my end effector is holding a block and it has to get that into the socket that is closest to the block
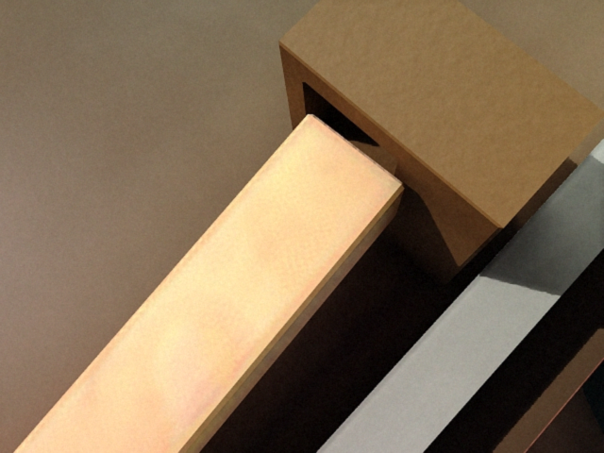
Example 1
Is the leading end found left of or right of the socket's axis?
Right
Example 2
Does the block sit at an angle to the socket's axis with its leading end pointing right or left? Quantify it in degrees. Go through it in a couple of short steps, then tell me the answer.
Leading end at (356, 165)
50 mm back along its center line: (245, 297)
If it were straight, that would be at (236, 289)
The difference has a component of 11.2 px right
At about 3.53 px/mm, that's 11.2 / 3.53 = 3.2 mm
Its back end leans asin(3.2 / 50) = 4° that way, so its leading end points left
Final answer: Left, 4°
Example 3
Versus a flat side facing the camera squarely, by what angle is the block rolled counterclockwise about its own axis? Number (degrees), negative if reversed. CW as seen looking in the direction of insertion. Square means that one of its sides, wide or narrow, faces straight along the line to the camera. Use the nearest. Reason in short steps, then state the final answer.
Across its leading end, its midline runs from (312, 132) to (401, 200)
Square to the camera, that would run from (312, 129) to (399, 202)
So it's rolled about 10° counterclockwise
Final answer: 10
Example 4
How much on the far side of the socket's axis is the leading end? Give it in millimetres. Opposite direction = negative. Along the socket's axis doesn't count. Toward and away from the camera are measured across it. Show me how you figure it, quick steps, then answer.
Leading end at (356, 165), socket at (347, 143)
Gap along the axis ≈ 2.8 mm
Pushed straight in, it lands at (362, 159)
Its miss has a component of 0.8 px farther from the camera
Scale that way ≈ 0.97 px/mm
Offset = 0.8 / 0.97 = 0.8 mm
Final answer: 0.8
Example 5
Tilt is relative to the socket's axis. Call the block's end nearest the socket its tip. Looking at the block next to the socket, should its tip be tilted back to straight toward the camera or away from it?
Its tip should be tilted back away from the camera.
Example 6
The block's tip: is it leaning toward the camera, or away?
toward
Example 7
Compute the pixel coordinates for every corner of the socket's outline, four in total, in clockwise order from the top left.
(302, 79), (398, 160), (387, 199), (307, 129)
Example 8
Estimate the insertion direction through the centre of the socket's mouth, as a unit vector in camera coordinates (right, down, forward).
[0.69, -0.71, 0.15]
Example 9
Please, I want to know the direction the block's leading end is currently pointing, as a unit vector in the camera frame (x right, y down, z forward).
[0.64, -0.76, 0.12]
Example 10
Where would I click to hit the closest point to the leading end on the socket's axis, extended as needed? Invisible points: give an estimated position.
(341, 150)
